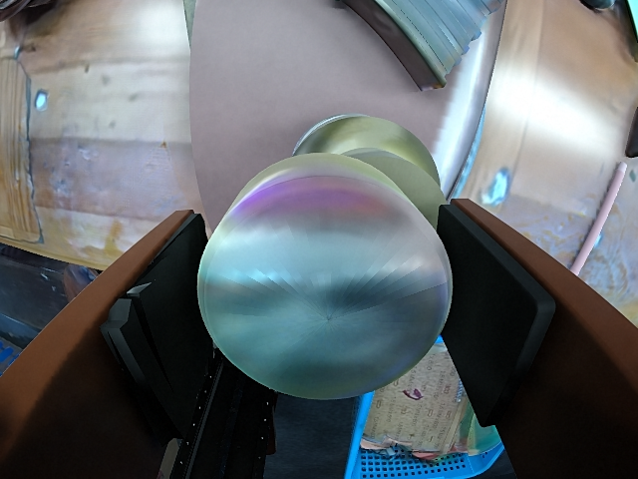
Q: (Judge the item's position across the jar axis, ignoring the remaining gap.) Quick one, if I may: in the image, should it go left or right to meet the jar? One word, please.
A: right
